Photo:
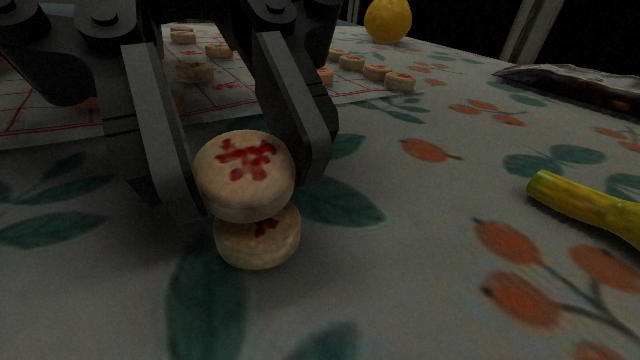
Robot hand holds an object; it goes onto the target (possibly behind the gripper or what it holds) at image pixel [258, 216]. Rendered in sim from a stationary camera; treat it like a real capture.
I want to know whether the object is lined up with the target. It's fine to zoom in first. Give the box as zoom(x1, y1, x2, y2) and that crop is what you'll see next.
zoom(140, 90, 350, 300)
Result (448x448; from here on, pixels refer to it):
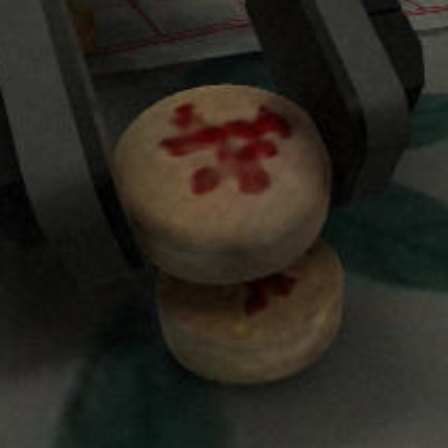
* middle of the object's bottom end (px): [230, 202]
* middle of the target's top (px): [252, 268]
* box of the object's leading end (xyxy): [126, 131, 328, 289]
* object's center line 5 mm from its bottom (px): [227, 177]
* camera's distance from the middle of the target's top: 8.3 cm
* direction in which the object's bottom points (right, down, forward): [-0.12, 0.61, 0.78]
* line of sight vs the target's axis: 48°
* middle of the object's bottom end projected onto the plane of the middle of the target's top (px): [234, 262]
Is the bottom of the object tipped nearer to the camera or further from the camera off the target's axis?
further
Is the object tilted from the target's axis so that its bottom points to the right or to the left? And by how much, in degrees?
2° right
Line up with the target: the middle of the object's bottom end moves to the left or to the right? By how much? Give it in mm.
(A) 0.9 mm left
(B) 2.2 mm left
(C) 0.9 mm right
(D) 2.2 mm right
D
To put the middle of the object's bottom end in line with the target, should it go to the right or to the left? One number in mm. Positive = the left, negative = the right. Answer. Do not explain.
-2.2
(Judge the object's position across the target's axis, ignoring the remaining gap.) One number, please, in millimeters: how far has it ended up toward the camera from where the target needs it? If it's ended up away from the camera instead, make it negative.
-1.6 mm
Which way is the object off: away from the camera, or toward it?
away
